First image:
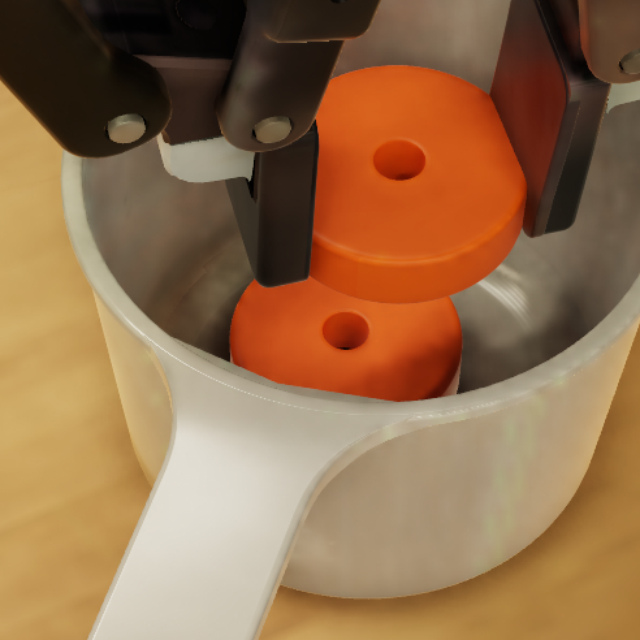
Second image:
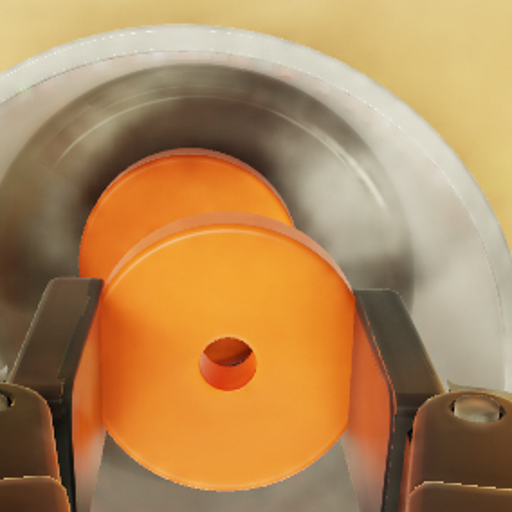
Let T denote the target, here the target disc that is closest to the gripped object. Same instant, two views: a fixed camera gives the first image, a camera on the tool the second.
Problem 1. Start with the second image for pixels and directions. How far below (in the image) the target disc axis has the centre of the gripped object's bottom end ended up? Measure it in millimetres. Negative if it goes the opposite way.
2.8
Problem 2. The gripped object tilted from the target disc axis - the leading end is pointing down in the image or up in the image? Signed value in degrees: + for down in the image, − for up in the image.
-1
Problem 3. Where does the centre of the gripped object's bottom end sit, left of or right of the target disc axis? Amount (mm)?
Right, 6.1 mm
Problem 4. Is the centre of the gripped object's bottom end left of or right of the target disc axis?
Right
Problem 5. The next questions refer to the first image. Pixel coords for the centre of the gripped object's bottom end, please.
(396, 204)
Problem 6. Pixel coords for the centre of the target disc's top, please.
(346, 333)
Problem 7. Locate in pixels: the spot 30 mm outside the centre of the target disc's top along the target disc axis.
(349, 212)
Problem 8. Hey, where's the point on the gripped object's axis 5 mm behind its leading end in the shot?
(397, 182)
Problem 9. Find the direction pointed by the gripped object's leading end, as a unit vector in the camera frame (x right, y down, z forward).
[0.01, 0.59, 0.81]
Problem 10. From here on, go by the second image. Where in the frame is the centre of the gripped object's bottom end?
(228, 341)
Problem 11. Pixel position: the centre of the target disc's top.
(190, 268)
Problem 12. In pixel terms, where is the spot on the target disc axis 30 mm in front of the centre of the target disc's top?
(183, 316)
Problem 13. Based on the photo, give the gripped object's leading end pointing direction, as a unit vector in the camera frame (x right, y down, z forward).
[-0.08, -0.31, 0.95]
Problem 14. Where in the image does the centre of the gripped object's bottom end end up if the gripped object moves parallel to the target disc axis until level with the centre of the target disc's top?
(228, 283)
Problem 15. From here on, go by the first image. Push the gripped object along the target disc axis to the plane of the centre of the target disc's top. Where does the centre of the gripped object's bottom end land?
(389, 337)
